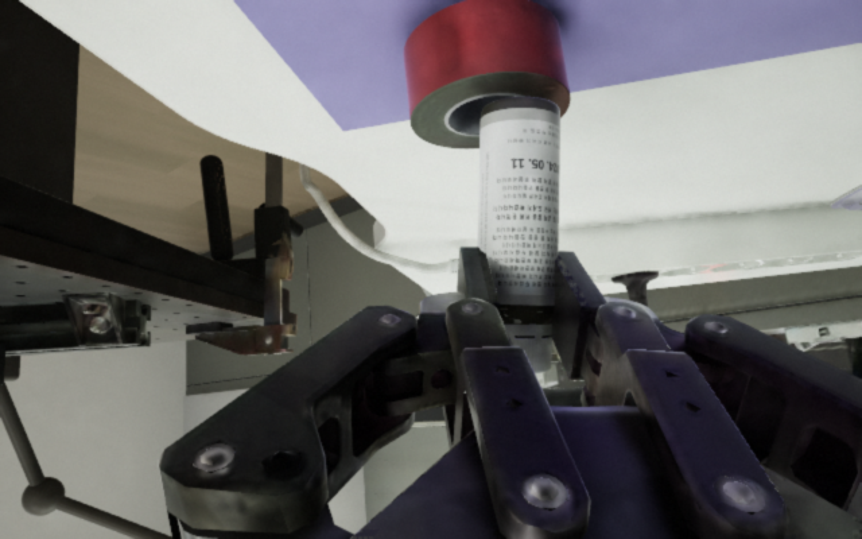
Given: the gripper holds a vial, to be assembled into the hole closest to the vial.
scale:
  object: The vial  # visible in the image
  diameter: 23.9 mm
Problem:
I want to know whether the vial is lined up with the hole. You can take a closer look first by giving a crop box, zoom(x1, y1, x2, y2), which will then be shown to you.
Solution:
zoom(290, 0, 730, 440)
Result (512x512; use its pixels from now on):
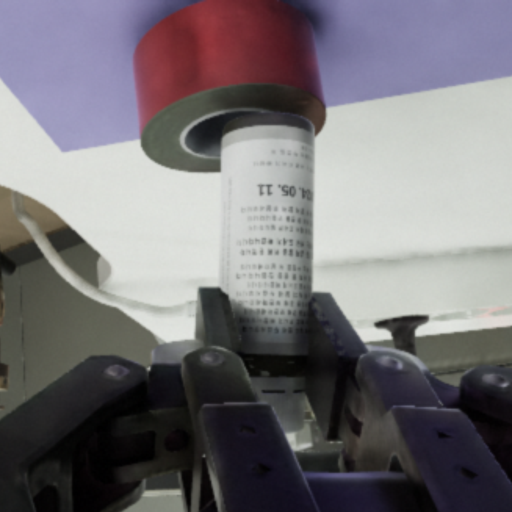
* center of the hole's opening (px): (232, 135)
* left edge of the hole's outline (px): (185, 143)
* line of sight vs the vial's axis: 71 degrees
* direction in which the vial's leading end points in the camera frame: [0.03, -1.00, 0.04]
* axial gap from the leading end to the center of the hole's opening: 4.2 mm
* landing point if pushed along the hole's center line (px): (266, 111)
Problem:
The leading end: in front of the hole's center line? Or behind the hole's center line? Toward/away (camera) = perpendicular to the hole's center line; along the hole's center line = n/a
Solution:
in front
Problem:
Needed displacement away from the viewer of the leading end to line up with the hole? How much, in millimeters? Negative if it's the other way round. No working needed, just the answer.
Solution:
10.8
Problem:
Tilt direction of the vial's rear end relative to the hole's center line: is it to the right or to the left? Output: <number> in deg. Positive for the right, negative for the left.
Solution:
-8
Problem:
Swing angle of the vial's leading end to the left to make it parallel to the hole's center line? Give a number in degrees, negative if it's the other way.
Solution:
8
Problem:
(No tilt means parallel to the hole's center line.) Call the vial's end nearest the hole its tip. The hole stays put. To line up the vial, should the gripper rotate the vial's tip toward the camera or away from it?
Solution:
Rotate the tip 8° away from the camera.
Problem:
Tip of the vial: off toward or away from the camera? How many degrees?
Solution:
Toward, 8°
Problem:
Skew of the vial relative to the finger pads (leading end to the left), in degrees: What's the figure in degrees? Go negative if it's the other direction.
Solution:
0
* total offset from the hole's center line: 14.4 mm
